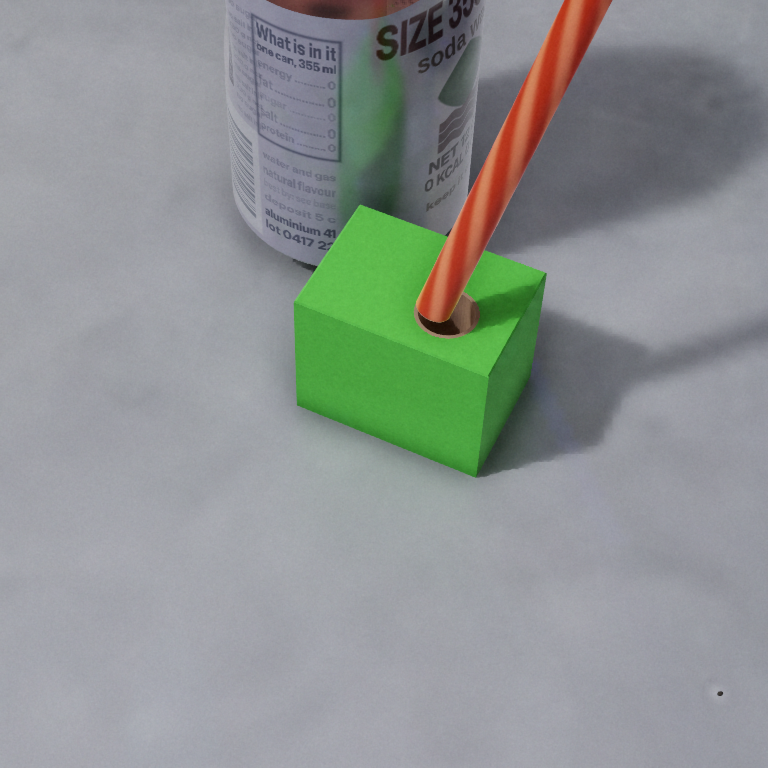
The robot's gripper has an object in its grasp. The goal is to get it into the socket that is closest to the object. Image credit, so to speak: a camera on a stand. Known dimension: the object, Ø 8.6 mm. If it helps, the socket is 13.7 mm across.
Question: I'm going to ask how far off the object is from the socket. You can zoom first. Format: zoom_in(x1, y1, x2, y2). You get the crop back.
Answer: zoom_in(320, 220, 490, 390)
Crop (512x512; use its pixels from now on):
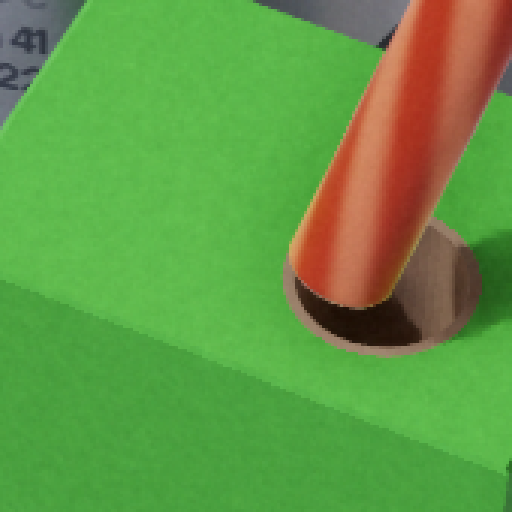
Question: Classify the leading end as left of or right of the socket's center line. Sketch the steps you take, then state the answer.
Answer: Leading end at [338, 272], socket at [381, 279]
Gap along the axis ≈ 6.2 mm
Pushed straight in, it lands at [335, 324]
Its miss has a component of 43.1 px left
Scale that way ≈ 12.8 px/mm
Offset = 43.1 / 12.8 = 3.4 mm
Final answer: left
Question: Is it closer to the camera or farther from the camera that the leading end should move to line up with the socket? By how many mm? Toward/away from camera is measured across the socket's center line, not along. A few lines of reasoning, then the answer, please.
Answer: Leading end at [338, 272], socket at [381, 279]
Gap along the axis ≈ 6.2 mm
Pushed straight in, it lands at [335, 324]
Its miss has a component of 48.2 px closer to the camera
Scale that way ≈ 9.86 px/mm
Offset = 48.2 / 9.86 = 4.9 mm
Final answer: farther, 4.9 mm
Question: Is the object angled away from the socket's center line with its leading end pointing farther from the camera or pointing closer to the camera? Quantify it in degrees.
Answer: closer, 13 deg
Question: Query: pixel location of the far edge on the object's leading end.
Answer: [338, 238]
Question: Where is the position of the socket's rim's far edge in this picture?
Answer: [387, 213]
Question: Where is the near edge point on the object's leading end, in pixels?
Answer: [339, 308]
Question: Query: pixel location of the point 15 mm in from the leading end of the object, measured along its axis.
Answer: [412, 126]
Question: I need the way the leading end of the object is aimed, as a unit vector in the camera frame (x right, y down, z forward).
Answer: [-0.35, 0.70, 0.62]
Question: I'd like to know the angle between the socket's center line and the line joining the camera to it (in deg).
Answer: 40 deg
